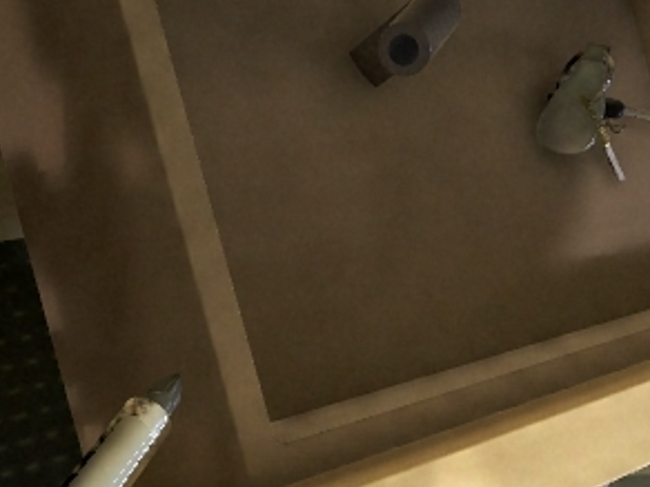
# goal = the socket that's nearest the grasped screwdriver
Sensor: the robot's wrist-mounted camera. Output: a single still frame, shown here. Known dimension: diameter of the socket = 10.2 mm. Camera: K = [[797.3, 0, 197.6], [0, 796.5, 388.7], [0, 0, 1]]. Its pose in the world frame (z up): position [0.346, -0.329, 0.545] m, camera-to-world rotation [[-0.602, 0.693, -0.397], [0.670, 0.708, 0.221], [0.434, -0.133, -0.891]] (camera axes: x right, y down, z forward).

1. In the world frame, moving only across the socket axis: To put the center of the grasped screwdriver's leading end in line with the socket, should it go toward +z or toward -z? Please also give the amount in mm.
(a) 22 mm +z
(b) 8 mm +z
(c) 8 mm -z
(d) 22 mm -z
c
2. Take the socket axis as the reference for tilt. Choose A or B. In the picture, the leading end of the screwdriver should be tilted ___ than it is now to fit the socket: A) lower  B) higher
B
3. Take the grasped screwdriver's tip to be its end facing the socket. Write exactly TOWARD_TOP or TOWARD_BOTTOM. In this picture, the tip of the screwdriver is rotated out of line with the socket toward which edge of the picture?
TOWARD_BOTTOM
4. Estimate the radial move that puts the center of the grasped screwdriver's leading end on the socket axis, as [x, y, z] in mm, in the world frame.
[1.9, -6.4, -8.0]
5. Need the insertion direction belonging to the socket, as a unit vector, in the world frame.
[-0.97, 0.00, -0.23]
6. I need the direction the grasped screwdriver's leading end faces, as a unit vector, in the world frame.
[-0.95, 0.00, -0.31]
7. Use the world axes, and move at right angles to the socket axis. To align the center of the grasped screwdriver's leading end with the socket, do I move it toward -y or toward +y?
-y
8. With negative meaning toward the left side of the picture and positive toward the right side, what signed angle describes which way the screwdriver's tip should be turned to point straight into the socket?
+3°
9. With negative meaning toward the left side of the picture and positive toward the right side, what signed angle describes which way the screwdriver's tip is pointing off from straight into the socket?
-3°
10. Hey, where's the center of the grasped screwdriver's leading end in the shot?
(180, 374)
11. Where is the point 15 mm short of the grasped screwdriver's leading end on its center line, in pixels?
(142, 424)
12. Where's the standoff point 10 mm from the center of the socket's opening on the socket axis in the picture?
(392, 62)
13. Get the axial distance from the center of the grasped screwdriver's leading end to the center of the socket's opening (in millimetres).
160
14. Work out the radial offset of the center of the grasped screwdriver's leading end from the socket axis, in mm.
10
